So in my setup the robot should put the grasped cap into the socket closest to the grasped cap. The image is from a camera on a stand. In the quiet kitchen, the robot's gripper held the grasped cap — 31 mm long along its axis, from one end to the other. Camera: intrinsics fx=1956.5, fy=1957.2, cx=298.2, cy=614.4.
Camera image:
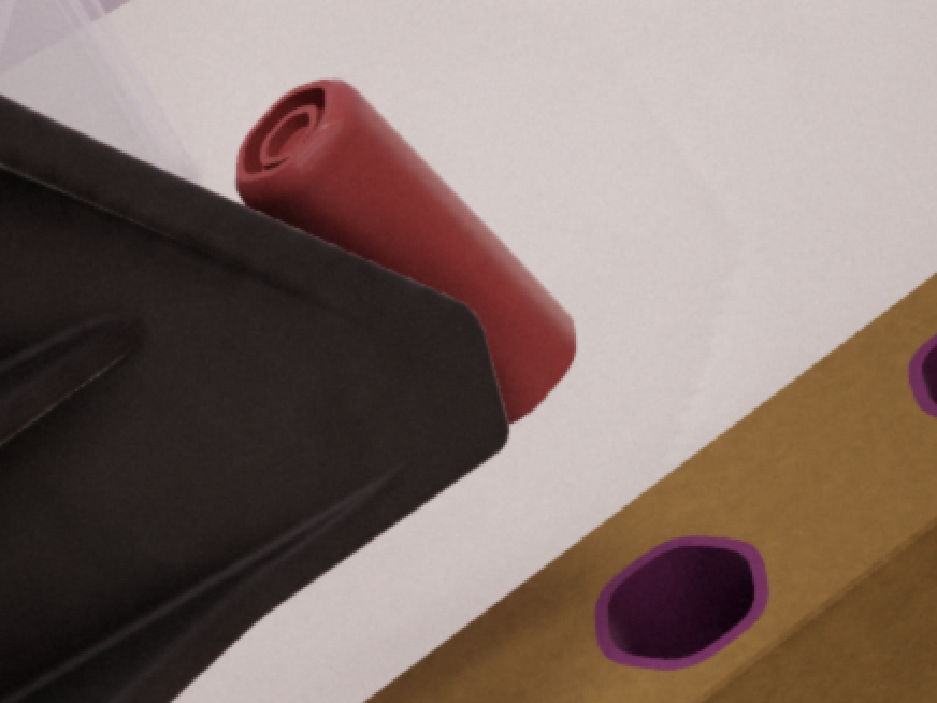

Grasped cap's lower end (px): [518, 372]
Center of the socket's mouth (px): [679, 601]
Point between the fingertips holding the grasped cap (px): [440, 356]
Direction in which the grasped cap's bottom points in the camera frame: [0.64, 0.53, 0.56]
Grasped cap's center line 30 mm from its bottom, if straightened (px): [367, 75]
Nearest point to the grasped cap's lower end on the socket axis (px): [564, 365]
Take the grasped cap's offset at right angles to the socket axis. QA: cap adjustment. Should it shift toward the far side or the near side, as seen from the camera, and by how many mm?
Near side, 2 mm
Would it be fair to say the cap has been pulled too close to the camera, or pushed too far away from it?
pushed
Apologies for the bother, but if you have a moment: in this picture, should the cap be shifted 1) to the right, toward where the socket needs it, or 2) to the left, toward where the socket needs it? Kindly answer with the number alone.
1
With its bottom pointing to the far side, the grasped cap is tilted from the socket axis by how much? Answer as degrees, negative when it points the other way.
1
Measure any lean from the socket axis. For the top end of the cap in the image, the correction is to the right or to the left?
right
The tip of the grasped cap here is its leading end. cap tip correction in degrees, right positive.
-14
